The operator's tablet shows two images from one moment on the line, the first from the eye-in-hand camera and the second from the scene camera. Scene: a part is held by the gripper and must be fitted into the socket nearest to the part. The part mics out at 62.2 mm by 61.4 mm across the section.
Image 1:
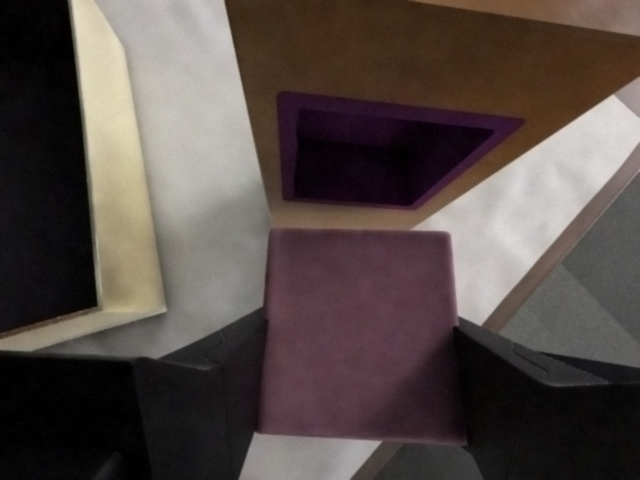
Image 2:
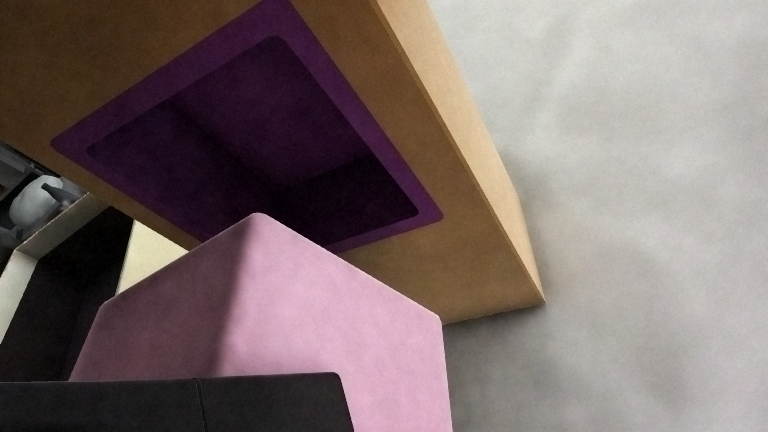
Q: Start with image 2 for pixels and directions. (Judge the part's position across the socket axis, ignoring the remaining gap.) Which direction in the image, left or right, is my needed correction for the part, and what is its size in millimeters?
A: Left, 9.8 mm
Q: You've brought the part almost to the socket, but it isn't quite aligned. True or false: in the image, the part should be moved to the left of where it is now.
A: True
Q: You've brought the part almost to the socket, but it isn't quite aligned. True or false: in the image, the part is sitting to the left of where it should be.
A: False
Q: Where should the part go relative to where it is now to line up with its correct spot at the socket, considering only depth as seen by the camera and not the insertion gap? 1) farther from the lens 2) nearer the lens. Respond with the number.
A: 2
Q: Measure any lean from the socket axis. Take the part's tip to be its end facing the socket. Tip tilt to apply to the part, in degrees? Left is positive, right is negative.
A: -2°
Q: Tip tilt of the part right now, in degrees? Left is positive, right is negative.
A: +2°
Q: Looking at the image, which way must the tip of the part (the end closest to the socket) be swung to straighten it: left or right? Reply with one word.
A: right
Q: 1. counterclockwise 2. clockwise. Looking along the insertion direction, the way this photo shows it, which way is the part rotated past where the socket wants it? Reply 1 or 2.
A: 1
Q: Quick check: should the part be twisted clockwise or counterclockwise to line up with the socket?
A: clockwise
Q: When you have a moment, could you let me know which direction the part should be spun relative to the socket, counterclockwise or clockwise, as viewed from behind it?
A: Clockwise
